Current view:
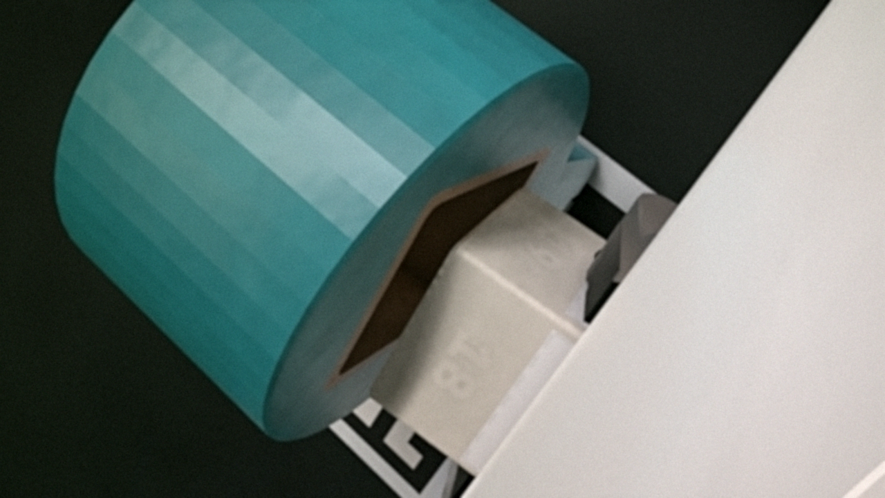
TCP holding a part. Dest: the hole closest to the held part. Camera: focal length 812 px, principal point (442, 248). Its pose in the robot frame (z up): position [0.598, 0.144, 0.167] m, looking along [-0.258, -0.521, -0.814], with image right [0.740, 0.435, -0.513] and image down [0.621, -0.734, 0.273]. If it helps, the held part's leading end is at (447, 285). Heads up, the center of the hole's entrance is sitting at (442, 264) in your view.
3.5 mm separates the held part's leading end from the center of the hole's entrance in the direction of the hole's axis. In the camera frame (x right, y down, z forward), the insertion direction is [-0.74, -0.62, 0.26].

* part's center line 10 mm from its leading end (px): (500, 322)
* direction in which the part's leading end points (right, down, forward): [-0.81, -0.57, 0.15]
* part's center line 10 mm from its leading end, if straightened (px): (496, 327)
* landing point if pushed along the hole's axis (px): (430, 271)

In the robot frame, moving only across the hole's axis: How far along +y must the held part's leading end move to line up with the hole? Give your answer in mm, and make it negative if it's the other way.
0.1

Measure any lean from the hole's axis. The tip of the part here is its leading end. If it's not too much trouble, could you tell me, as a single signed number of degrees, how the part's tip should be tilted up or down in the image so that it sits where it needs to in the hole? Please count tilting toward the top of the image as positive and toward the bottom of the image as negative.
+5°

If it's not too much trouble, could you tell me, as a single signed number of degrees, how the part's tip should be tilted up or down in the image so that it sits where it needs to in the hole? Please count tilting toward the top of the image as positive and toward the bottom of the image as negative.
+5°

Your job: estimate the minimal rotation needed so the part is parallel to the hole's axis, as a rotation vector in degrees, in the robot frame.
[0, -8, -1]

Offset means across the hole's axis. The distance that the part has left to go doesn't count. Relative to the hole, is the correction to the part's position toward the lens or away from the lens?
Away from the lens

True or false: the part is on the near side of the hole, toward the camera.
True

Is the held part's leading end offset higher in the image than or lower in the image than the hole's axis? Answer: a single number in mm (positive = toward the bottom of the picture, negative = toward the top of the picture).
2.0

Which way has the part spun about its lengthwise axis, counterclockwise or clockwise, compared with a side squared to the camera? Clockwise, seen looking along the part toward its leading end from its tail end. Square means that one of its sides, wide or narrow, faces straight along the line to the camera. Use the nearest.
counterclockwise

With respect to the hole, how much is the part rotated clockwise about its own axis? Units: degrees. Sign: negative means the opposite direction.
1

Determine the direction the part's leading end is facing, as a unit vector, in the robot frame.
[-0.99, -0.01, 0.14]

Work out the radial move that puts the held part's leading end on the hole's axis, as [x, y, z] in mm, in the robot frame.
[0.0, 0.1, -3.4]

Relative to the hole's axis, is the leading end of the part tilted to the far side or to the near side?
near side

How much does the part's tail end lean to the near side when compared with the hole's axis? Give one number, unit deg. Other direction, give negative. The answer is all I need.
-6
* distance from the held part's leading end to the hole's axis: 3.4 mm
